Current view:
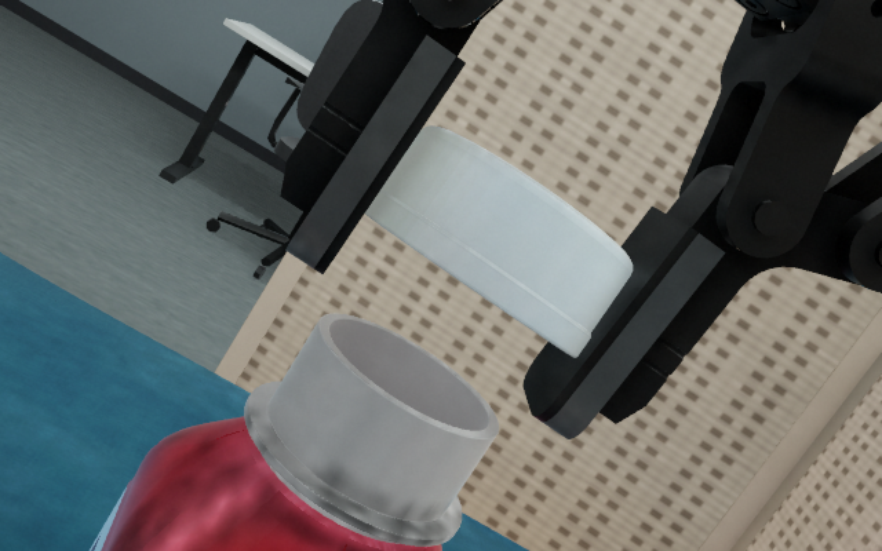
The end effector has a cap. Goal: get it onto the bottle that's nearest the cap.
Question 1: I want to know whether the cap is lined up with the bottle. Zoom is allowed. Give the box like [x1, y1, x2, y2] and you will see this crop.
[260, 141, 670, 551]
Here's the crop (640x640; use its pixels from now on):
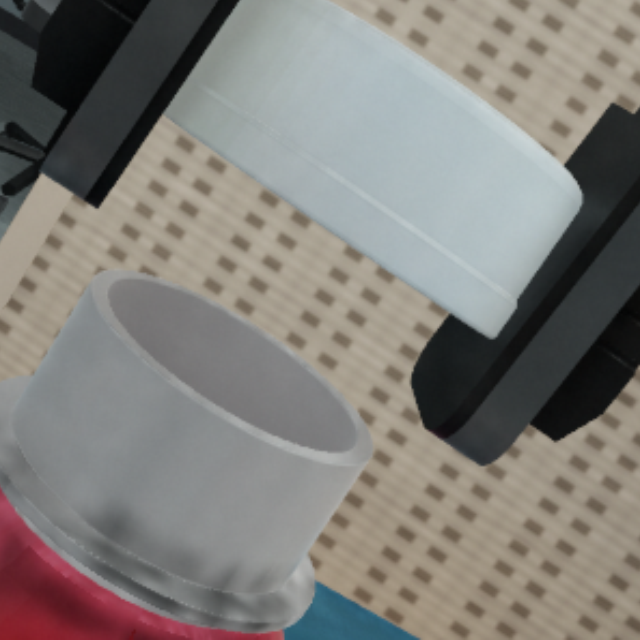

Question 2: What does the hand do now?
Tilt the cap's rear end 9 degrees toward the camera, pivoting on its lower end. Then push it straight on.
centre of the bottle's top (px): (235, 360)
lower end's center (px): (325, 225)
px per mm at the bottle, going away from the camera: 2.8
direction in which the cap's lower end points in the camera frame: [-0.57, 0.82, 0.02]
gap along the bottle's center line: 17.0 mm
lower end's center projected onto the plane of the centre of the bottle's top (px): (236, 361)
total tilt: 9 degrees
